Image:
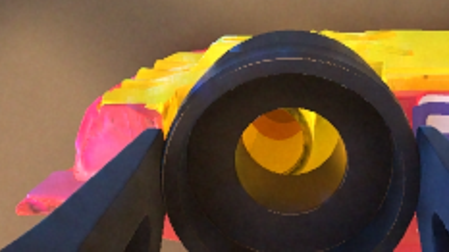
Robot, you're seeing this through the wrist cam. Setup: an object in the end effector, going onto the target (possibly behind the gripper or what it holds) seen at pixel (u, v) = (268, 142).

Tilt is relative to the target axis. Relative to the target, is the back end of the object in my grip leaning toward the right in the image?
Yes
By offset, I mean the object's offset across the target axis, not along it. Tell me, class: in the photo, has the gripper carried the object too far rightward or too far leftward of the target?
It has carried it too far rightward.
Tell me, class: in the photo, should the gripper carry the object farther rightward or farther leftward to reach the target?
It should carry it farther leftward.
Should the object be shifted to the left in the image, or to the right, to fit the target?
It should be shifted to the left.
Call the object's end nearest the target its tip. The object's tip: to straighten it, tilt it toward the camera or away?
Away, by 6°.
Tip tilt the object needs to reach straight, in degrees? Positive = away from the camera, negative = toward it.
+6°
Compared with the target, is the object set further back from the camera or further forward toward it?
Further forward
